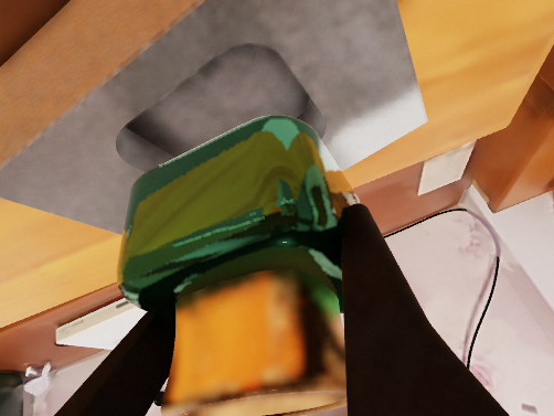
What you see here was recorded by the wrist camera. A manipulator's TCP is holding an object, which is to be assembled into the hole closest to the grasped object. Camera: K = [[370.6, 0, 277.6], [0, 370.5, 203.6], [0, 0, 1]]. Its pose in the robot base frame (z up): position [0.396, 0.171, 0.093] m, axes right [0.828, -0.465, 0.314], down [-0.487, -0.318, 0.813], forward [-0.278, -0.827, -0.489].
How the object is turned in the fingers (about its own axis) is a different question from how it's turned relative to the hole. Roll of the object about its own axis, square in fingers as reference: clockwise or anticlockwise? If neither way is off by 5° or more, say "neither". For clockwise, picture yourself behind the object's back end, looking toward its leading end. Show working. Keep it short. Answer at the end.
Across its leading end, its midline runs from (181, 225) to (336, 161)
Square in the fingers, that would run from (181, 225) to (336, 161)
So it's rolled about 0°
Answer: neither

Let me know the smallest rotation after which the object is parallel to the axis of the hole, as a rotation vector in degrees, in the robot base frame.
[10, 9, 0]

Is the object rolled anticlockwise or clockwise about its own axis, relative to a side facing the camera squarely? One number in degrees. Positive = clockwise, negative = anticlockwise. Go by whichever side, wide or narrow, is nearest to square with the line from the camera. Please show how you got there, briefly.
Across its leading end, its midline runs from (181, 225) to (336, 161)
Square to the camera, that would run from (160, 202) to (341, 189)
So it's rolled about 29° anticlockwise
Answer: -29

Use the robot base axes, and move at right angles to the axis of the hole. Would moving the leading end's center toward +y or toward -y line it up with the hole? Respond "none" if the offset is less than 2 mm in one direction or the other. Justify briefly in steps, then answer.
Move to the right ≈ -0.3 mm, along [0.92, -0.38, 0.00]
Move away from the viewer ≈ 0.0 mm, along [-0.38, -0.92, 0.00]
y: -0.3 × -0.38 + 0.0 × -0.92 = 0.1 mm
Answer: none

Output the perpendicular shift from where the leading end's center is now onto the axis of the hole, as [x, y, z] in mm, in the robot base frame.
[-0.3, 0.1, 0.0]

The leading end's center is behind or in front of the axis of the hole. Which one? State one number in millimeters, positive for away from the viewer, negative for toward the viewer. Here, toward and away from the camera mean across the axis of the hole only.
0.0

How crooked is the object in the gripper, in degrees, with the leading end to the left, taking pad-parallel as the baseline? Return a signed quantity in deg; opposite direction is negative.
0

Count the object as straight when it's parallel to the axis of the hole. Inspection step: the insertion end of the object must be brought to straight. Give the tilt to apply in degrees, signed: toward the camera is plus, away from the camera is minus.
6°

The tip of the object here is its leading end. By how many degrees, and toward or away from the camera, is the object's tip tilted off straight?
6 degrees, away from the camera.

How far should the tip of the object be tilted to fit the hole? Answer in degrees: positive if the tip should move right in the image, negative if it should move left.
-12°

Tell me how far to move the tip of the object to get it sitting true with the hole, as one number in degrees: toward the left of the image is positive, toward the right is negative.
12°

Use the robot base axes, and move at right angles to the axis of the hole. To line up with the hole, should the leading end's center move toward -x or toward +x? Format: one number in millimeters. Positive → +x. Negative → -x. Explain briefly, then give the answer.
Move to the right ≈ -0.3 mm, along [0.92, -0.38, 0.00]
Move away from the viewer ≈ 0.0 mm, along [-0.38, -0.92, 0.00]
x: -0.3 × 0.92 + 0.0 × -0.38 = -0.3 mm
Answer: -0.3
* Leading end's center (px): (252, 195)
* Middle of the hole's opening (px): (231, 140)
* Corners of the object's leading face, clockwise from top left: (114, 182), (293, 93), (365, 207), (228, 255)
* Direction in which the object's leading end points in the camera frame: [-0.10, -0.81, 0.57]
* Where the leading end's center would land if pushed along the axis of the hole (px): (232, 139)
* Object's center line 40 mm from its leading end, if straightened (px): (321, 392)
